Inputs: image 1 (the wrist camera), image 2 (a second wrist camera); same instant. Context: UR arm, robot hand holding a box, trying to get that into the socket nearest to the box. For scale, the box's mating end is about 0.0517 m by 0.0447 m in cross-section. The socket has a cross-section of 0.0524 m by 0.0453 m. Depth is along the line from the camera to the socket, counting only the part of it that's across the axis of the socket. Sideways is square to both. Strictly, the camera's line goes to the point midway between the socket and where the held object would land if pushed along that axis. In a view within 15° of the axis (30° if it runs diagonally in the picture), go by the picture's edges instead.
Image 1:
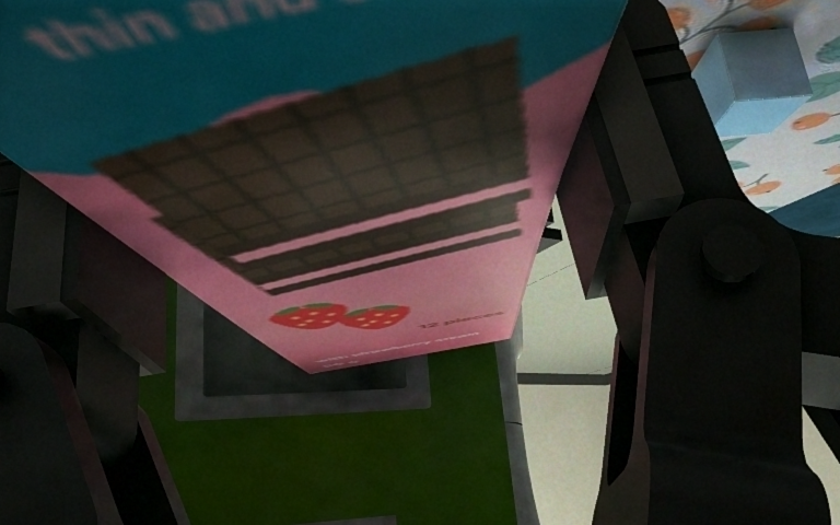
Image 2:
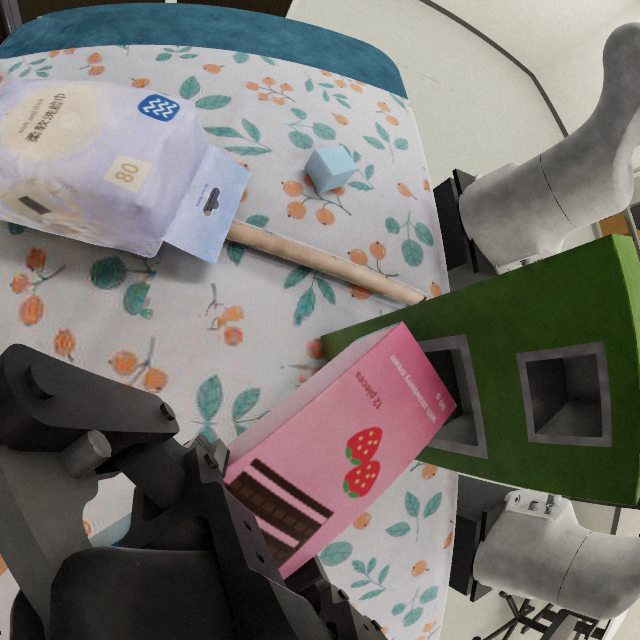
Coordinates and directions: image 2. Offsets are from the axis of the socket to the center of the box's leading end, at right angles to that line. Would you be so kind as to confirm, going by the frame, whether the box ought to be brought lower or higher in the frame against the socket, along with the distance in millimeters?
Lower, 21.3 mm
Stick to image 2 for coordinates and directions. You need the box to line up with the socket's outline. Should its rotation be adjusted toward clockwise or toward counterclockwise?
It should be adjusted toward clockwise.
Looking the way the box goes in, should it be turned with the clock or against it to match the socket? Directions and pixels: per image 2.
With it
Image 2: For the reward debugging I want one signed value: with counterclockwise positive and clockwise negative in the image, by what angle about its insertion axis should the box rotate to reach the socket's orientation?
-4°
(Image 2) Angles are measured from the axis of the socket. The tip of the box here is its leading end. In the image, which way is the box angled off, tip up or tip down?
Tip up
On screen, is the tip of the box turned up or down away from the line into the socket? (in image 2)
up
